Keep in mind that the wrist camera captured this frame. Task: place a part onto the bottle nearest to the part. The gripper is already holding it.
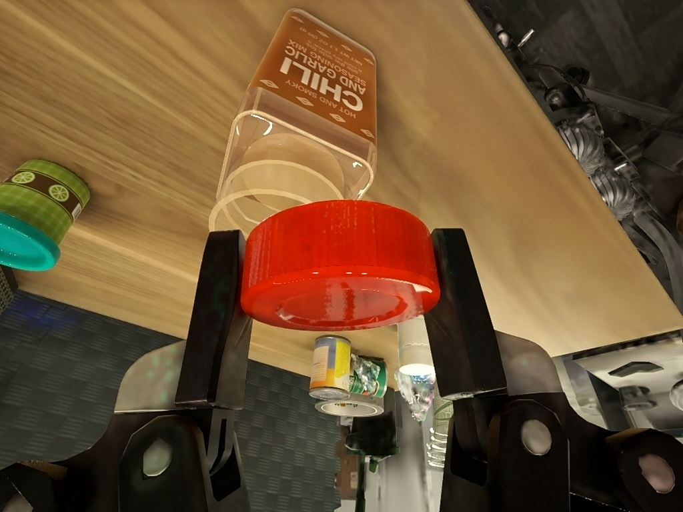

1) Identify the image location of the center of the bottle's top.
[278, 241]
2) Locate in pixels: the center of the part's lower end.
[339, 252]
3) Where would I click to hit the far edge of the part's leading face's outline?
[325, 284]
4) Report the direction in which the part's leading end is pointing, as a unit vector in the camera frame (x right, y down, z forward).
[-0.05, -0.90, 0.43]
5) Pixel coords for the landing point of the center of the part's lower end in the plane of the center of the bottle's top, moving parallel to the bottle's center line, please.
[341, 229]
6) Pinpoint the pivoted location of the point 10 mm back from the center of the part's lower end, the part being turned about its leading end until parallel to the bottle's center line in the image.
[336, 287]
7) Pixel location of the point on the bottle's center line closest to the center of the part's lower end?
[273, 263]
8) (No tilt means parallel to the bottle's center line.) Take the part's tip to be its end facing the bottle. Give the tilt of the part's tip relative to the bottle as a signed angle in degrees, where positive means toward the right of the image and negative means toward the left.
-8°
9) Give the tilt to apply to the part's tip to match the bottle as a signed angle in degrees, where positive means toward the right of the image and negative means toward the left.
+8°
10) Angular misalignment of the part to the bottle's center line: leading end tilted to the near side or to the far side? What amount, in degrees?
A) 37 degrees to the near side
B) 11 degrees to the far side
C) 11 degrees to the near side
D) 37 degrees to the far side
C
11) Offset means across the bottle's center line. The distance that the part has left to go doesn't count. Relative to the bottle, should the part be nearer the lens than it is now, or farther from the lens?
Farther
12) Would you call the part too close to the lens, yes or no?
Yes
